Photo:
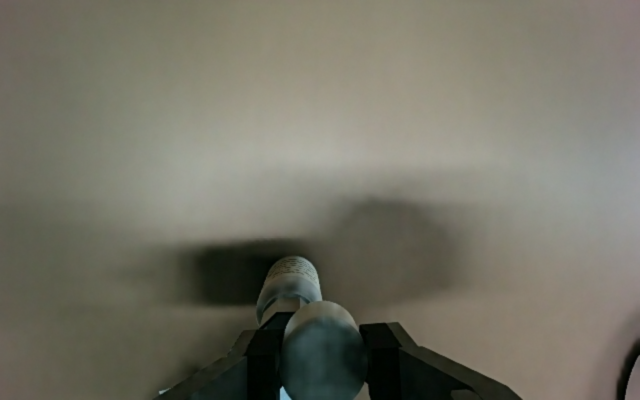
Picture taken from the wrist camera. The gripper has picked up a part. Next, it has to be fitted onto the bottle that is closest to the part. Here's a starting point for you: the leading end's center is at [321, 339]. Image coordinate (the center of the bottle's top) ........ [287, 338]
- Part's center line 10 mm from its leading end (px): [323, 356]

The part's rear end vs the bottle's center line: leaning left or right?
Left
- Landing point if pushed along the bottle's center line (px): [320, 333]
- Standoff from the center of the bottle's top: 3 mm

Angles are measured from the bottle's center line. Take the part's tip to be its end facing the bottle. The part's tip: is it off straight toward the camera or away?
Away, by 9°.

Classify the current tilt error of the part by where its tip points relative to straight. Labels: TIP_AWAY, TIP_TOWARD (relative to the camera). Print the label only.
TIP_AWAY

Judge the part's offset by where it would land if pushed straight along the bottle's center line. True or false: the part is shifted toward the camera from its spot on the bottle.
True

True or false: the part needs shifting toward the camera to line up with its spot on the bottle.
False
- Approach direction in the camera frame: [-0.10, -0.06, 0.99]
